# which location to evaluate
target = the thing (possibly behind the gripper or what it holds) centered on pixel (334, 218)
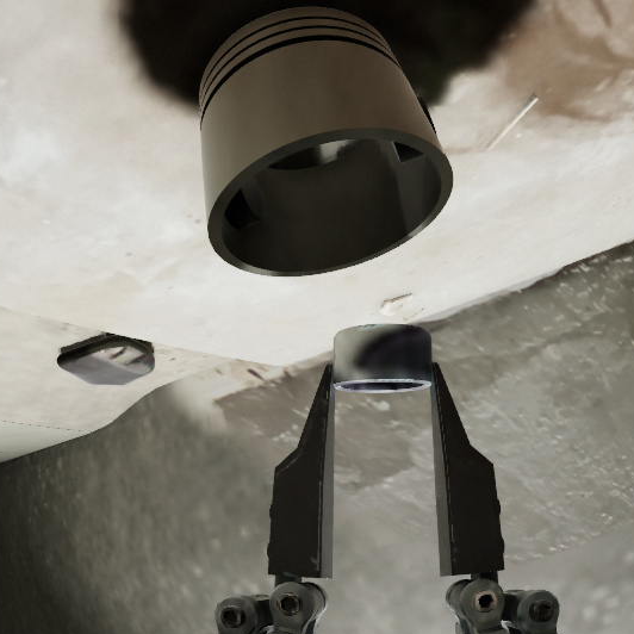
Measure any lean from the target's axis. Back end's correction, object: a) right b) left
a
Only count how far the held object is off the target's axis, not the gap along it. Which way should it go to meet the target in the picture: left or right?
Left
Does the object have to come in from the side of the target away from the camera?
Yes
